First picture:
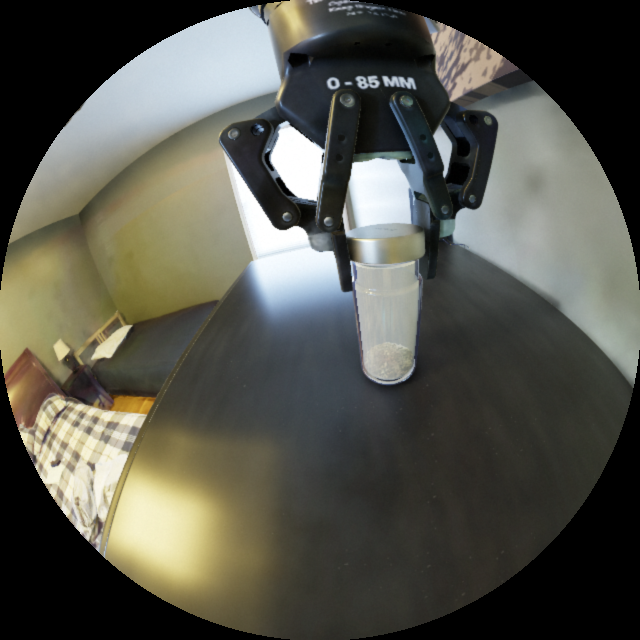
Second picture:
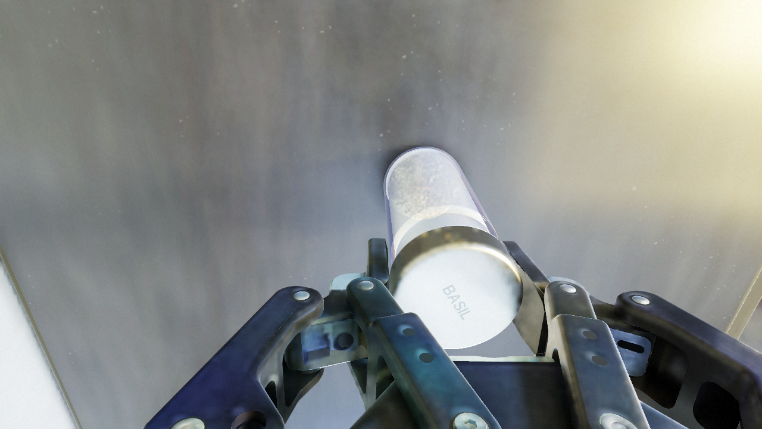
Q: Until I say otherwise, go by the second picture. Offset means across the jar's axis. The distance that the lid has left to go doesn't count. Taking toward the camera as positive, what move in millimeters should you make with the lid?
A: -1.1 mm
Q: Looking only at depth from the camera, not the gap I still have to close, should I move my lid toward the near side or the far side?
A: Toward the far side.
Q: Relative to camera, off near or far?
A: Near
